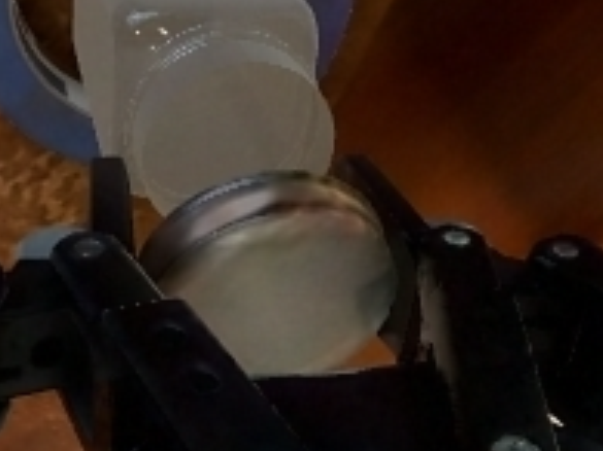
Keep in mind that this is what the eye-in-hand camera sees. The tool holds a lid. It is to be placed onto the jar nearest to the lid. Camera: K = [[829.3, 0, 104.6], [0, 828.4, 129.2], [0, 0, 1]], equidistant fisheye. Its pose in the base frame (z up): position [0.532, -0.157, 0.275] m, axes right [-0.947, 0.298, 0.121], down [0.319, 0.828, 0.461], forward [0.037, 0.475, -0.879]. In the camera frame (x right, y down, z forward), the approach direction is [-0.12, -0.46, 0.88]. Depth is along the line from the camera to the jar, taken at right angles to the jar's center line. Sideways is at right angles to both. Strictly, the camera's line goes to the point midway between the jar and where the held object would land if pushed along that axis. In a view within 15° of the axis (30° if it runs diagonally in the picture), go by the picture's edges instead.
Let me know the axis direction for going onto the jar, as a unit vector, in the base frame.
[0.00, 0.00, -1.00]
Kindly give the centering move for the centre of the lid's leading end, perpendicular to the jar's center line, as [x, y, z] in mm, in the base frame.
[-3.6, -14.9, 0.0]
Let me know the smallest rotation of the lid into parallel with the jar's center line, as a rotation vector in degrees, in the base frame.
[5, -5, 0]
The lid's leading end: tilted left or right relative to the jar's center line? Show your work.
Leading end at (260, 271)
10 mm back along its center line: (272, 312)
If it were straight, that would be at (276, 307)
The difference has a component of 5.8 px left
At about 6.02 px/mm, that's 5.8 / 6.02 = 1.0 mm
Its back end leans asin(1.0 / 10) = 6° that way, so its leading end points right
Answer: right
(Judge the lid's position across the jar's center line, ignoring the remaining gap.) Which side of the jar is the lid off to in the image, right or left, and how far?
Left, 6.0 mm
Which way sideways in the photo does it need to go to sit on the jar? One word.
right
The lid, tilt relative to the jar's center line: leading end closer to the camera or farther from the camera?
closer
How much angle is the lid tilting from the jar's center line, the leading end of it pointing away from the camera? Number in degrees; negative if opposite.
-4
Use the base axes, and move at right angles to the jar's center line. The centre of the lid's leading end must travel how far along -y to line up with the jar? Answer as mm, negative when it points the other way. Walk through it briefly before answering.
Move right ≈ 6.0 mm, along [-0.99, -0.16, 0.00]
Move farther from the camera ≈ -14.1 mm, along [-0.16, 0.99, 0.00]
y: 6.0 × -0.16 + -14.1 × 0.99 = -14.9 mm
Answer: 14.9
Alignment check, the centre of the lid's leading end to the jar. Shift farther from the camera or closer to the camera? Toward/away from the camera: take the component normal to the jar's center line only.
closer
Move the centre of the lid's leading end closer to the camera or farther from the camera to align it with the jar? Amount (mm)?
14.1 mm closer
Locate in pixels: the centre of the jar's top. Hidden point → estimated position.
(241, 155)
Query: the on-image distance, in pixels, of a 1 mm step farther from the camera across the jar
4.6
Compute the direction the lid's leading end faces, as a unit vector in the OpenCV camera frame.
[-0.07, -0.56, 0.83]
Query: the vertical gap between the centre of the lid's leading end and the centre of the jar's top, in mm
14.4
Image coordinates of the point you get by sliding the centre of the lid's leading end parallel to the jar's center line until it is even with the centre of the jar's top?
(239, 225)
